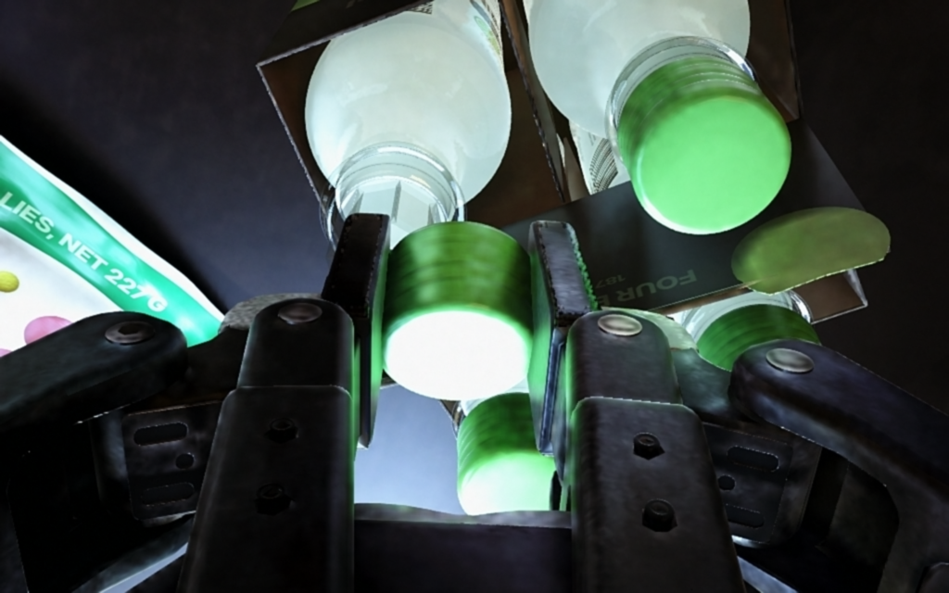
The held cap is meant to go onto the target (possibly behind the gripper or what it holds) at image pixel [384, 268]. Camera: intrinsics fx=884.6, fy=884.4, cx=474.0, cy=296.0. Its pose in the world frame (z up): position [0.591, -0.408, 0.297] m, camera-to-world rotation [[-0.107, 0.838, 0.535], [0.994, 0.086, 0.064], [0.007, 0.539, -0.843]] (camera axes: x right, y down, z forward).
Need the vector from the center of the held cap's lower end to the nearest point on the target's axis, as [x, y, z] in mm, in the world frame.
[3.2, -12.6, 0.0]

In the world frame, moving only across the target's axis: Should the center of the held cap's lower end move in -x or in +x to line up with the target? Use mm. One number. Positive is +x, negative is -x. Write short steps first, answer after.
Move right ≈ -12.6 mm, along [0.00, 1.00, 0.00]
Move away from the camera ≈ 3.2 mm, along [1.00, 0.00, 0.00]
x: -12.6 × 0.0 + 3.2 × 1.0 = 3.2 mm
Answer: 3.2

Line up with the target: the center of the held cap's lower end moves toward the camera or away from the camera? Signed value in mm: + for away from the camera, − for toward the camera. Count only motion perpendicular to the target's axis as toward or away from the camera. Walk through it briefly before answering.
Leading end at [459, 273], target at [384, 268]
Gap along the axis ≈ 4.8 mm
Pushed straight on, it lands at [459, 258]
Its miss has a component of 15.8 px toward the camera
Scale that way ≈ 5.01 px/mm
Offset = 15.8 / 5.01 = 3.2 mm
Answer: 3.2

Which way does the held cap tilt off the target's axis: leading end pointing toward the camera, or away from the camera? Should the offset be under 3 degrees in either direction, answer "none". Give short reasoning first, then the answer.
If it were straight, the held cap would be seen about 31° from end-on
It's seen about 47° from end-on
Its rear end leans 47 - 31 = 16° away from the camera, so its leading end points toward the camera
Answer: toward

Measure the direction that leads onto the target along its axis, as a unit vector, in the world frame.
[0.00, 0.00, -1.00]

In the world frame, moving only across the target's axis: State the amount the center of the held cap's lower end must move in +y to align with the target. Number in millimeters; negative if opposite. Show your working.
Move right ≈ -12.6 mm, along [0.00, 1.00, 0.00]
Move away from the camera ≈ 3.2 mm, along [1.00, 0.00, 0.00]
y: -12.6 × 1.0 + 3.2 × 0.0 = -12.6 mm
Answer: -12.6

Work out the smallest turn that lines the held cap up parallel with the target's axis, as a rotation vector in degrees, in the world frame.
[1, -16, 0]
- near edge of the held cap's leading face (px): [466, 218]
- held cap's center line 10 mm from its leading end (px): [457, 319]
